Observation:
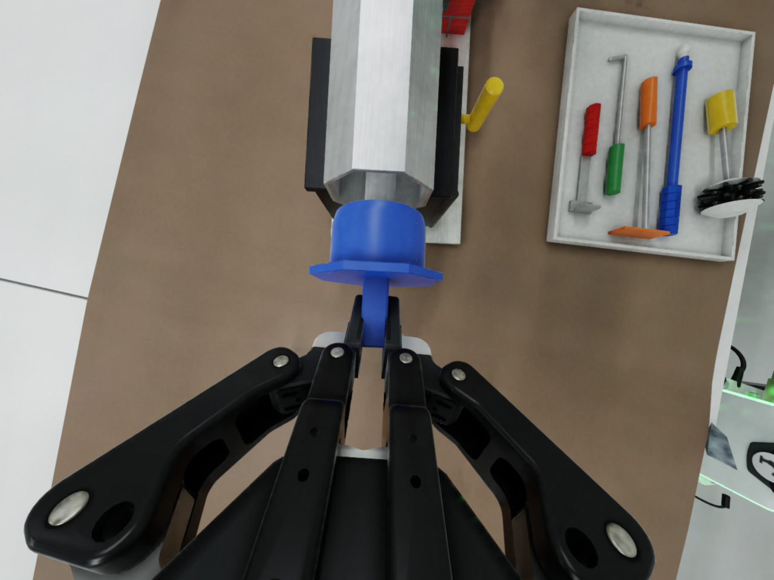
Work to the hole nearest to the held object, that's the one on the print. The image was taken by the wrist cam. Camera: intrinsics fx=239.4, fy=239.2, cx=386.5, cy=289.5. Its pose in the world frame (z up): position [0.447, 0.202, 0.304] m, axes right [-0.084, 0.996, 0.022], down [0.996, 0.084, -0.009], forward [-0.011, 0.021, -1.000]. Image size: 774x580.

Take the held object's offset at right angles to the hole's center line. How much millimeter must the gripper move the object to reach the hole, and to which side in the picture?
1.2 mm to the left
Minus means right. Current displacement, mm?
-1.2 mm
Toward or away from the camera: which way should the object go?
Away from the camera
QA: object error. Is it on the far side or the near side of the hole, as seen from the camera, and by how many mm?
Near side, 11.2 mm
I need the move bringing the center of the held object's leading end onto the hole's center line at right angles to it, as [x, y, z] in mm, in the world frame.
[0.1, -1.5, -11.2]
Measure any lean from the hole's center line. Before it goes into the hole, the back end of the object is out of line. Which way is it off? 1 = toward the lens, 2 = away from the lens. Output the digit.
1
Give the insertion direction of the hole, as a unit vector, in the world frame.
[-1.00, -0.03, 0.00]
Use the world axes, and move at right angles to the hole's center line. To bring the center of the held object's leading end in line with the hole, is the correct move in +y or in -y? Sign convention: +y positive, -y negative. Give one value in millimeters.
-1.5
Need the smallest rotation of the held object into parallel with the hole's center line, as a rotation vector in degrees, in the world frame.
[0, 4, 0]
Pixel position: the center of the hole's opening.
x=379, y=196
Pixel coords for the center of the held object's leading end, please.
x=379, y=218
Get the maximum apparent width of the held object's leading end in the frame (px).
89
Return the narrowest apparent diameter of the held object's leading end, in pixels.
33
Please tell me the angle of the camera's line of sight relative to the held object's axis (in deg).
69
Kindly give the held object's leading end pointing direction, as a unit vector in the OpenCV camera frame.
[0.05, -1.00, 0.08]
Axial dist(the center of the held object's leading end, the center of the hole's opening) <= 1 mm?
no
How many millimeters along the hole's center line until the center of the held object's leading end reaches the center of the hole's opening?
16.5 mm
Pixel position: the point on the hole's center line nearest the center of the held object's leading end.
x=377, y=224
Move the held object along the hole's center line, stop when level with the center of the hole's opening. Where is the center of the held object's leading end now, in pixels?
x=381, y=187
